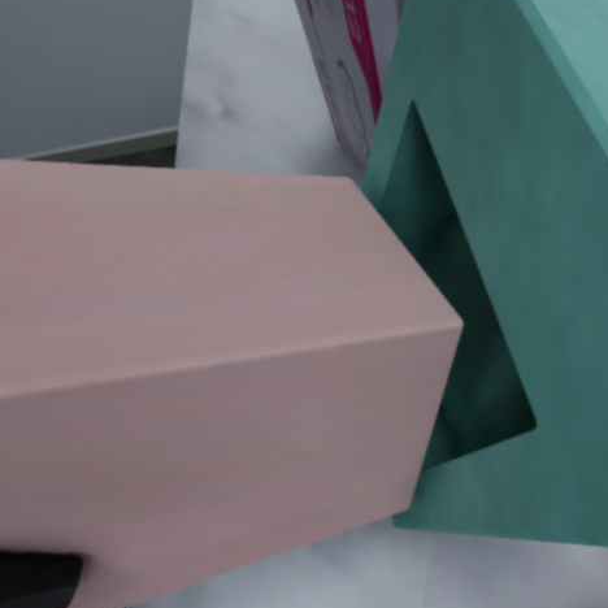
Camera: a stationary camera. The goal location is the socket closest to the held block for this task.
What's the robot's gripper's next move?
Tilt the held block's rear end 2 degrees up in the image and 2 degrees towards the camera, pivoting on its leading end. Turn it 24 degrees clockwise, as seen from its rear end. Move the held block 3 mm up in the image and 8 mm towards the camera. Then guide it straight in.

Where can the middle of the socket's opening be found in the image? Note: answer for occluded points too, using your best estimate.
(405,331)

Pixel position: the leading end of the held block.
(381,346)

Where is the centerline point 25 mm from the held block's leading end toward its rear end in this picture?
(274,362)

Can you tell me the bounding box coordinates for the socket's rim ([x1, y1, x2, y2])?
[353, 97, 542, 479]

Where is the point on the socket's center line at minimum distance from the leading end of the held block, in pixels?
(392,332)

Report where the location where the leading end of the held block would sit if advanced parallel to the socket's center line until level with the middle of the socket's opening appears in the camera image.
(393,345)
